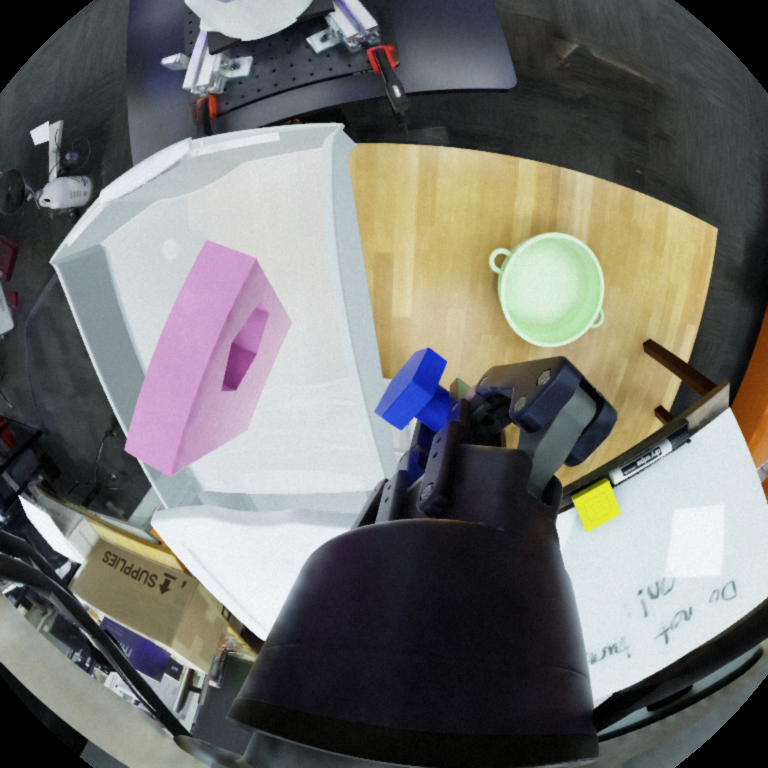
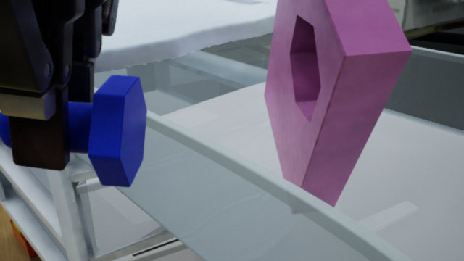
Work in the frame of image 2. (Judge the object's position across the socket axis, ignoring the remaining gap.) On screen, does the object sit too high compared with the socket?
No
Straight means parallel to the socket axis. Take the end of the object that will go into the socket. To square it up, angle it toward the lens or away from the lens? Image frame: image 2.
Away from the lens
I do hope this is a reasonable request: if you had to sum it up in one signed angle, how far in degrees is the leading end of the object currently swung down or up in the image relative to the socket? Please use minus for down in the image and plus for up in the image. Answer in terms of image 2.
-9°
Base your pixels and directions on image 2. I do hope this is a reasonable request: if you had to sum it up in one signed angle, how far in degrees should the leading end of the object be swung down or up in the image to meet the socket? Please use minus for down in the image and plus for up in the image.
+9°
